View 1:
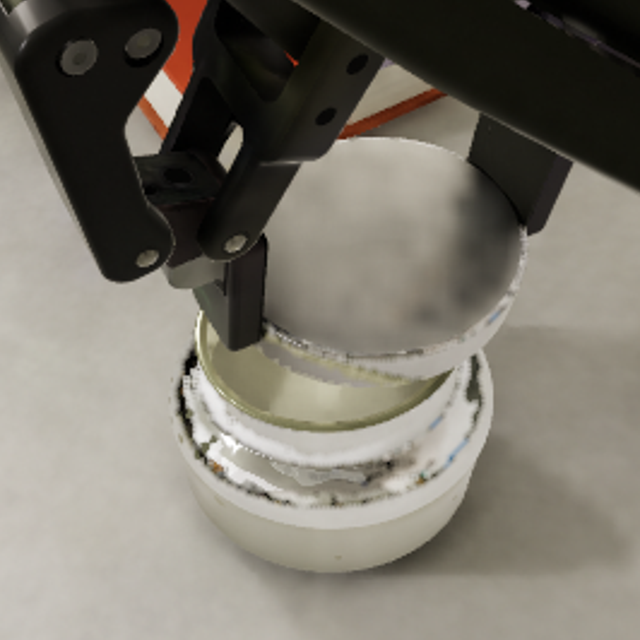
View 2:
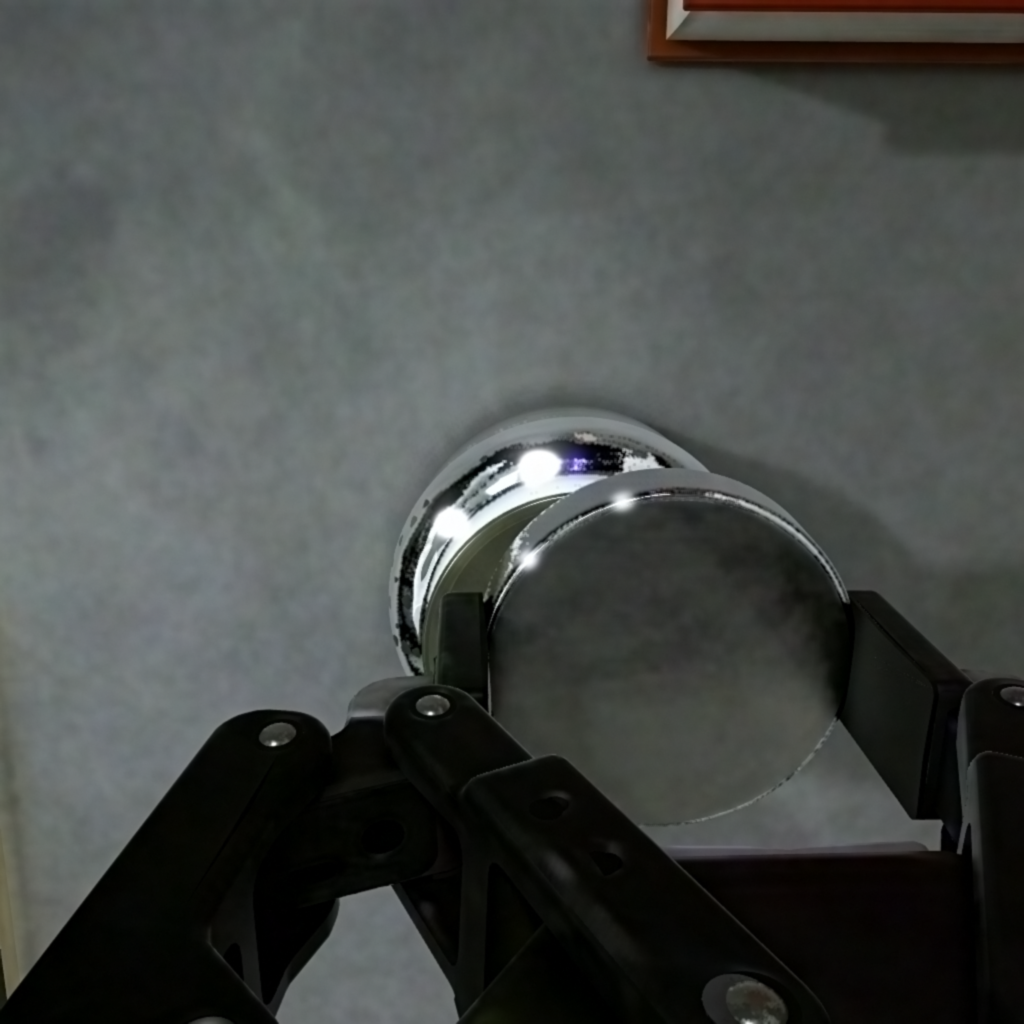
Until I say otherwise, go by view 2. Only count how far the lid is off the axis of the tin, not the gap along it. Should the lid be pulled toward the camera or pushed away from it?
pushed
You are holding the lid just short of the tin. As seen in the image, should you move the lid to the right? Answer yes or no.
No
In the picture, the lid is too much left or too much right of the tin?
Too much right
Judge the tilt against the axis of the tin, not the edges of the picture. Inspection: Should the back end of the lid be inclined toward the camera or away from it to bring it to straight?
The back end should be inclined 6° toward the camera.
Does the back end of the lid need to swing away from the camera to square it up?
No
